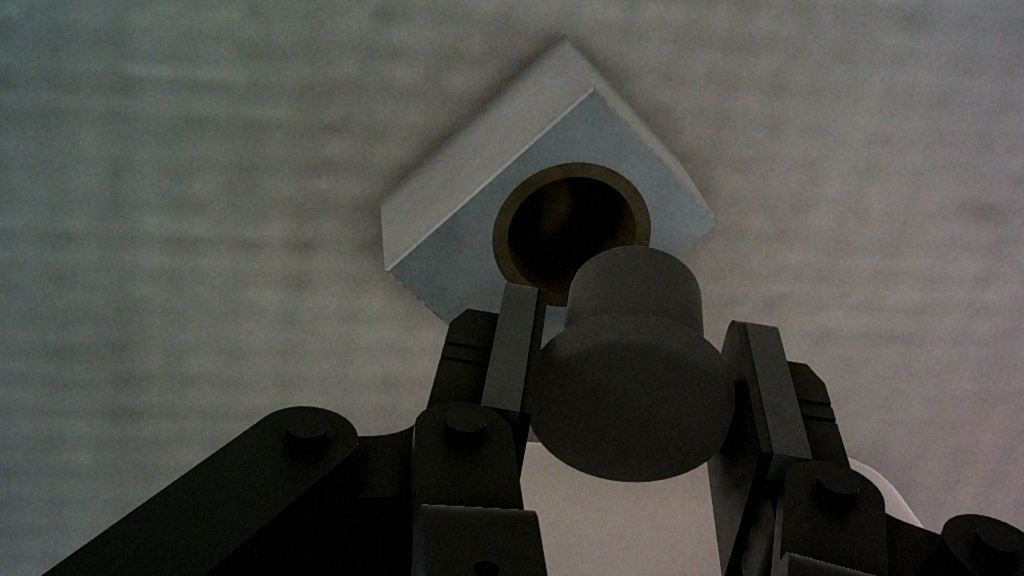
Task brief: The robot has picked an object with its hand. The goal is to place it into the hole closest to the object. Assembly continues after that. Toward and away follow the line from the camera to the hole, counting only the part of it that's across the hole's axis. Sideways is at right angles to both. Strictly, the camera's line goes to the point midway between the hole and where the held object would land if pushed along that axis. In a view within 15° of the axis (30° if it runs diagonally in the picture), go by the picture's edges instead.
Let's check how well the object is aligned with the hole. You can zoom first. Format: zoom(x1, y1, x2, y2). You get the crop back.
zoom(410, 140, 830, 560)
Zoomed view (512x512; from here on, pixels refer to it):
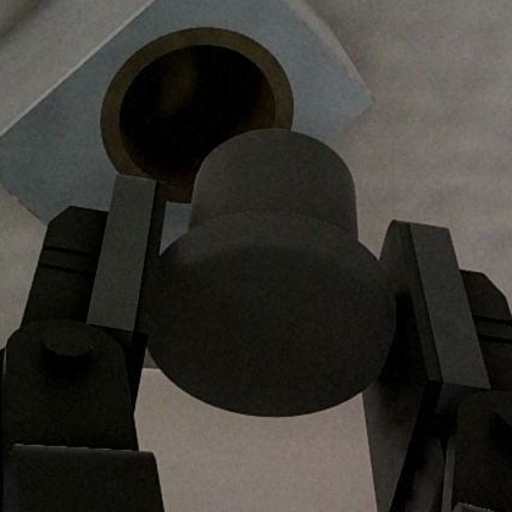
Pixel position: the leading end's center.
[274, 187]
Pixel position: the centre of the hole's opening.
[197, 118]
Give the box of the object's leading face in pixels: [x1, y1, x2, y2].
[194, 123, 355, 245]
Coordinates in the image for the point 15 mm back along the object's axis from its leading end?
[270, 264]
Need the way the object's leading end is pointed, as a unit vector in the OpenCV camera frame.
[0.11, -0.64, 0.76]
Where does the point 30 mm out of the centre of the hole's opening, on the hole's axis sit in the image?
[236, 221]
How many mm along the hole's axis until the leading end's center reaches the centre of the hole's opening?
20.8 mm
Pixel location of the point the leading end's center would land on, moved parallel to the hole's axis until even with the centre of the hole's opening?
[244, 118]
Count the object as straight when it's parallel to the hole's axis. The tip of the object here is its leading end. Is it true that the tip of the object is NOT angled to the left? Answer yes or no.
yes
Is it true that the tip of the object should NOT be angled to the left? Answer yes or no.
no
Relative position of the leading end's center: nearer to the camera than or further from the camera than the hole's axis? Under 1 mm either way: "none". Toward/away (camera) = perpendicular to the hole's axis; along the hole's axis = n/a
further
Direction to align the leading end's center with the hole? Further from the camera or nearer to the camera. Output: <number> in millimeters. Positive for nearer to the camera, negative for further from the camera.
3.0
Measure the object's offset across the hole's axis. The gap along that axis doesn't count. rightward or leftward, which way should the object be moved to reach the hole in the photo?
leftward
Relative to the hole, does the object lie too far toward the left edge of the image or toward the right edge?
It lies too far toward the right edge.
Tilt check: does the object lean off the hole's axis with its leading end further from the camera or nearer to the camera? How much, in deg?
6° nearer
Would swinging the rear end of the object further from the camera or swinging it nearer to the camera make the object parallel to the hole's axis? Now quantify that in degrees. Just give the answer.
6° nearer
